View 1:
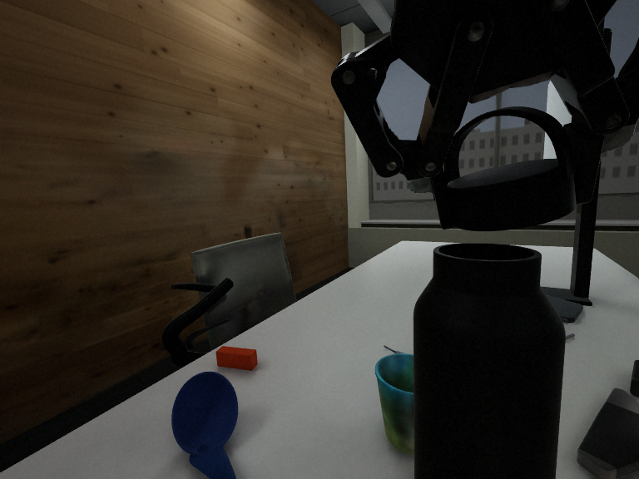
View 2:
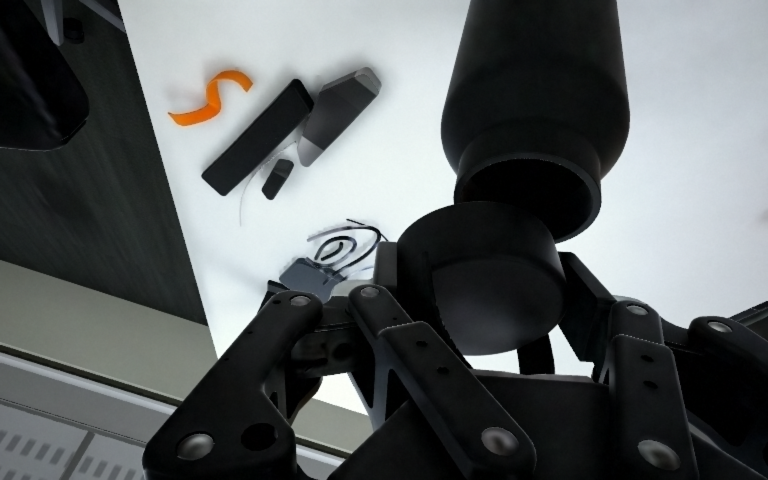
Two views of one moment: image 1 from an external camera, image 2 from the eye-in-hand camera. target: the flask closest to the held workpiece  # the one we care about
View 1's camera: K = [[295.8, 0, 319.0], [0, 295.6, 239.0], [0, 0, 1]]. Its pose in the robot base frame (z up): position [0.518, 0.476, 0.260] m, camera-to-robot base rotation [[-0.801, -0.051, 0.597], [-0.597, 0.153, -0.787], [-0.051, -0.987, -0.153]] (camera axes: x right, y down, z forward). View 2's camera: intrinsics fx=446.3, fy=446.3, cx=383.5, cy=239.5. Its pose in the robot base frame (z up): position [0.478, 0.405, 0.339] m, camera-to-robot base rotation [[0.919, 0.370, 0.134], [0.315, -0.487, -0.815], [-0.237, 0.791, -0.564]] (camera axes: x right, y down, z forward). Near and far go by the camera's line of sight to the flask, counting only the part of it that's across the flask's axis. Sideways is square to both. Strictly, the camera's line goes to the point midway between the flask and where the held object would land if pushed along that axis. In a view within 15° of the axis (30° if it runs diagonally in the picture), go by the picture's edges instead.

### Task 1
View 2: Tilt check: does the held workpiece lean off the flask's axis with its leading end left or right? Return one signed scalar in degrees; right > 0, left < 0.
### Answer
-12
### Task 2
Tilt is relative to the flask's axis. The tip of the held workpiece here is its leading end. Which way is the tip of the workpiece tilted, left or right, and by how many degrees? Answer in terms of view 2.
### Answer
Left, 12 degrees
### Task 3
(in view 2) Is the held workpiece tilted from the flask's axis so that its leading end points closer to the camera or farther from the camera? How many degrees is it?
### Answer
farther, 7 degrees
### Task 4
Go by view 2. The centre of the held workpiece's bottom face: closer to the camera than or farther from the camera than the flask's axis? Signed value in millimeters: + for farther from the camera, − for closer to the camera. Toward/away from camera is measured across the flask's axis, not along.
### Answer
12.4
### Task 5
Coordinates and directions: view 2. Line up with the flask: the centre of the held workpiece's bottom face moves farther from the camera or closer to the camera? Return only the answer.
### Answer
closer
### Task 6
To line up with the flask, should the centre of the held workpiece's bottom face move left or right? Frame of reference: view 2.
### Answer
right
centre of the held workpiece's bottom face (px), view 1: (507, 213)
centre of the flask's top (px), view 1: (483, 250)
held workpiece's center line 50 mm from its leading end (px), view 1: (494, 125)
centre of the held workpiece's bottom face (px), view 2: (471, 260)
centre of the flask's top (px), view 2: (523, 205)
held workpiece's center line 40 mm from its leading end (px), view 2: (483, 356)
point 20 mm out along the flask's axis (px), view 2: (520, 249)
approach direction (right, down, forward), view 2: [0.24, -0.79, 0.56]
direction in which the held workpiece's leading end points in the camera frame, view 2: [0.04, -0.71, 0.70]
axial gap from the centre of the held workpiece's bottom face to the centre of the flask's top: 19.0 mm
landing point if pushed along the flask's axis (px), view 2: (477, 222)
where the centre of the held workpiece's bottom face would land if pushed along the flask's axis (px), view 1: (506, 246)
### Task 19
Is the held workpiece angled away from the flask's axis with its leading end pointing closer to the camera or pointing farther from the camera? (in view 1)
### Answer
farther
